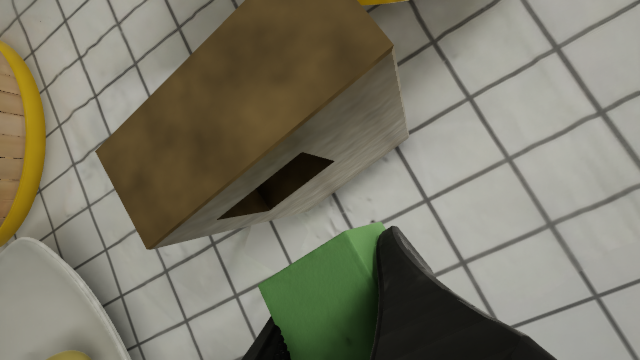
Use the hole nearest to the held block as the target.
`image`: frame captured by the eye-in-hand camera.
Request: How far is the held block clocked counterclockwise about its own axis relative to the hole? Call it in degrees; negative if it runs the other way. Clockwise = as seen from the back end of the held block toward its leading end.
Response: 6

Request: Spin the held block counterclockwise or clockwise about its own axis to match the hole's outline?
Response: Clockwise

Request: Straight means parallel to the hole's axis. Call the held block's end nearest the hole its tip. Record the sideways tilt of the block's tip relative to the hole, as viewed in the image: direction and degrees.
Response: Right, 5°

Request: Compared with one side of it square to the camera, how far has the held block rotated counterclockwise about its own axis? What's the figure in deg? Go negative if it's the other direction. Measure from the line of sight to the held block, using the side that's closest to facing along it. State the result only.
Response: 27

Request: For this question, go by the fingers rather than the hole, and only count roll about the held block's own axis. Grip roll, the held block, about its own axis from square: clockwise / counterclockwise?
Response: Counterclockwise

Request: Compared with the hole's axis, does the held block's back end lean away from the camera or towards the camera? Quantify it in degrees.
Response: Towards, 5°

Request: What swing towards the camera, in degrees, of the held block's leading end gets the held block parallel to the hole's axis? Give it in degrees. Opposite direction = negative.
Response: 5
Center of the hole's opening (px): (282, 187)
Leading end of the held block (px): (324, 249)
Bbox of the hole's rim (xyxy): [215, 151, 334, 220]
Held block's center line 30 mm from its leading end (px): (372, 339)
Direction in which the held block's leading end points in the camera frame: [-0.47, -0.83, 0.28]
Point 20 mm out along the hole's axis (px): (314, 235)
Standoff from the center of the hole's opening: 26 mm
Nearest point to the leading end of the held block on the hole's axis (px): (324, 250)
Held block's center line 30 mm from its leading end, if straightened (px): (378, 332)
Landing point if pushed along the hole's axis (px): (283, 186)
